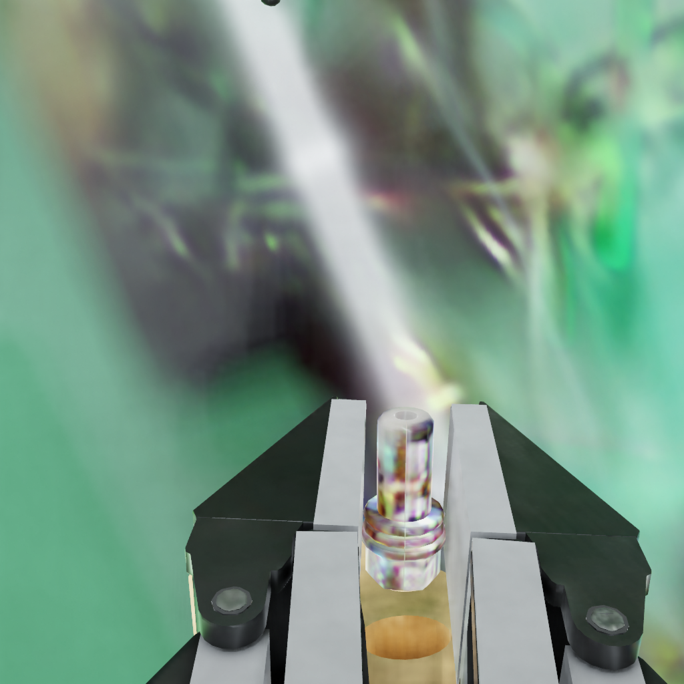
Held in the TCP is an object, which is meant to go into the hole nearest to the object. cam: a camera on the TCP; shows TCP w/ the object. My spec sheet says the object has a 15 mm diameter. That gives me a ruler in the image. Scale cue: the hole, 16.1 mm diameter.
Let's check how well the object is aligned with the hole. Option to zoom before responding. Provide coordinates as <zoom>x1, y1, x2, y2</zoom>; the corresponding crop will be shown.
<zoom>210, 314, 580, 684</zoom>
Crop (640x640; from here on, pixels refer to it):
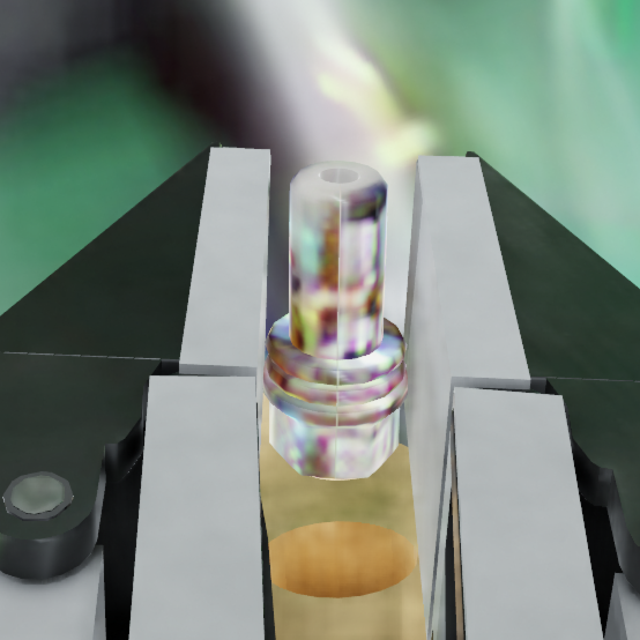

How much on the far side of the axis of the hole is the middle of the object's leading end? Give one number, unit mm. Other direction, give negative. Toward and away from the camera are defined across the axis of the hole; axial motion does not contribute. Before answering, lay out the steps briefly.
Leading end at (333, 450), hole at (337, 557)
Gap along the axis ≈ 9.5 mm
Pushed straight in, it lands at (338, 536)
Its miss has a component of 21.2 px to the far side
Scale that way ≈ 4.54 px/mm
Offset = 21.2 / 4.54 = 4.7 mm
=> 4.7

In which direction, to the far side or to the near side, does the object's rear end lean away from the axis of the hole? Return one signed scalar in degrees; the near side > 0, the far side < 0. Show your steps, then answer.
If it were straight, the object would be seen about 67° from end-on
It's seen about 57° from end-on
Its rear end leans 67 - 57 = 10° to the near side, so its leading end points to the far side
=> 10

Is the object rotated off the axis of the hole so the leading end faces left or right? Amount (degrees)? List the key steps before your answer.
Leading end at (333, 450)
30 mm back along its center line: (338, 185)
If it were straight, that would be at (316, 170)
The difference has a component of 21.5 px right
At about 9.94 px/mm, that's 21.5 / 9.94 = 2.2 mm
Its rear end leans asin(2.2 / 30) = 4° that way, so its leading end points left
=> 4° left

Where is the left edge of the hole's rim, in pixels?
(258, 560)

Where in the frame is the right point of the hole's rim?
(417, 554)

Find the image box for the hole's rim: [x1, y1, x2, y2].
[258, 521, 417, 598]

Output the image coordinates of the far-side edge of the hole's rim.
(335, 521)

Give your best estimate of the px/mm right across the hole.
9.8

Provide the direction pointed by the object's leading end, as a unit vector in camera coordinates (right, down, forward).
[0.00, 0.96, 0.29]
